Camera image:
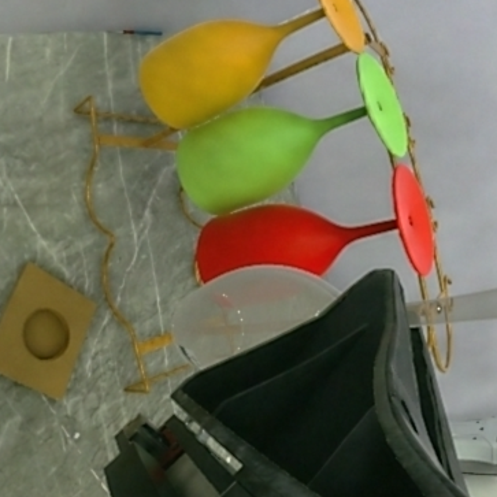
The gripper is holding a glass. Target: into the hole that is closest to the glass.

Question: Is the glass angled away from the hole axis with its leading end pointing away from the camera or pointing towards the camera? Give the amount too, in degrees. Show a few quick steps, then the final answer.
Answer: Leading end at (208, 329)
50 mm back along its center line: (254, 326)
If it were straight, that would be at (276, 324)
The difference has a component of 18.6 px towards the camera
At about 1.22 px/mm, that's 18.6 / 1.22 = 15.2 mm
Its rear end leans asin(15.2 / 50) = 18° that way, so its leading end points away from the camera
=> Away, 18°
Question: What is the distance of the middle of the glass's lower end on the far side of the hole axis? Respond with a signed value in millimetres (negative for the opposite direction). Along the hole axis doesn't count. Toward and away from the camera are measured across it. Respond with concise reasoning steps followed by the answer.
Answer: Leading end at (208, 329), hole at (46, 334)
Gap along the axis ≈ 218.6 mm
Pushed straight in, it lands at (59, 333)
Its miss has a component of 12.7 px away from the camera
Scale that way ≈ 0.89 px/mm
Offset = 12.7 / 0.89 = 14.3 mm
=> 14.3
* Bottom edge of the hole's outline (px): (47, 361)
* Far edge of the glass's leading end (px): (243, 327)
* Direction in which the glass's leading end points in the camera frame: [-0.56, 0.22, 0.80]
